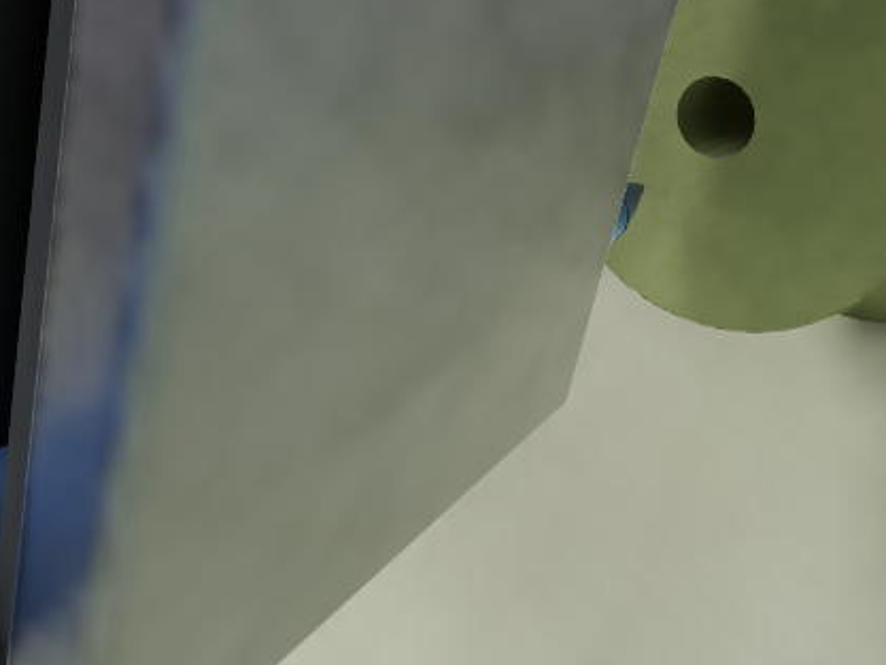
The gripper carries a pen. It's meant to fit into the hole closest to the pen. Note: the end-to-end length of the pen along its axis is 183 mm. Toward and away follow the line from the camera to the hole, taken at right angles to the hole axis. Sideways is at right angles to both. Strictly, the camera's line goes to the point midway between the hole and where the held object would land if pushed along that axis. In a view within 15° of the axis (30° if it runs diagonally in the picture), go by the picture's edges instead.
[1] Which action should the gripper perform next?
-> Tilt the pen's tail end 4.5 degrees up in the image, pivoting on its leading end. Move the pen 4.5 mm up in the image and 7.3 mm toward the camera. Then push it straight in.

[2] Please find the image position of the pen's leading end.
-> [642, 186]

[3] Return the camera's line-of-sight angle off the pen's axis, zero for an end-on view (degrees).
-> 29.3

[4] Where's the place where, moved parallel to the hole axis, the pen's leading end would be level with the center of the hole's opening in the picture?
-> [671, 175]

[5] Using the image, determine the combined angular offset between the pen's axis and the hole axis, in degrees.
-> 4.7
